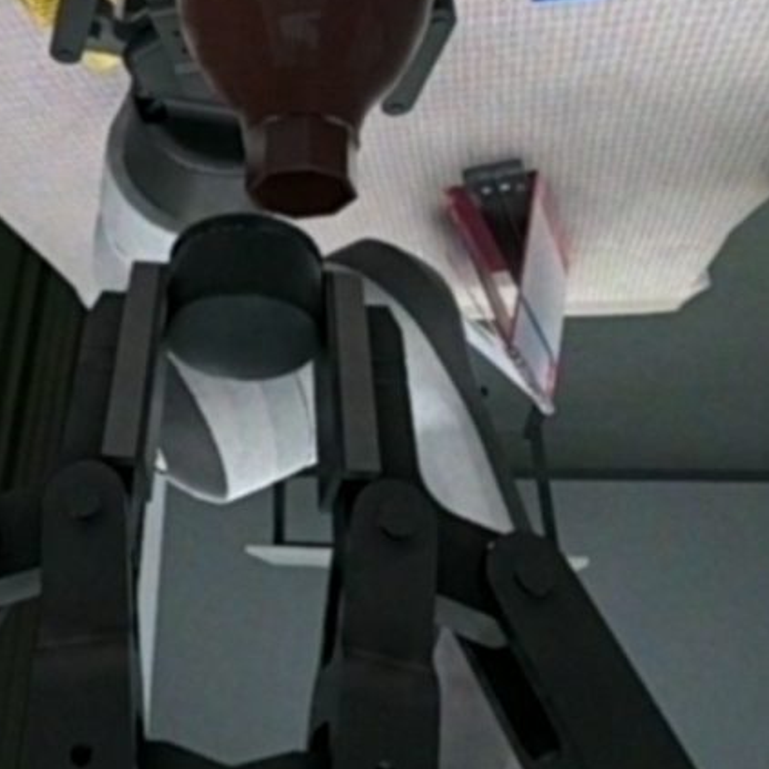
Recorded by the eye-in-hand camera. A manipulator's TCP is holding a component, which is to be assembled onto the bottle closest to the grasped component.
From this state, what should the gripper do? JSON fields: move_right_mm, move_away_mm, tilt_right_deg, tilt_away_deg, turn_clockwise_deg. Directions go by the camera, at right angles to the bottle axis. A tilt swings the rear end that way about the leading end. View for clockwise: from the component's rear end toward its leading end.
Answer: {"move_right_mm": 11.1, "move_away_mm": 6.6, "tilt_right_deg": 0, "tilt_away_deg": 15, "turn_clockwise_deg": 0}
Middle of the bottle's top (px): (301, 194)
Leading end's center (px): (245, 264)
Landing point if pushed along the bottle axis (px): (248, 178)
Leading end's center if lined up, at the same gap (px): (301, 278)
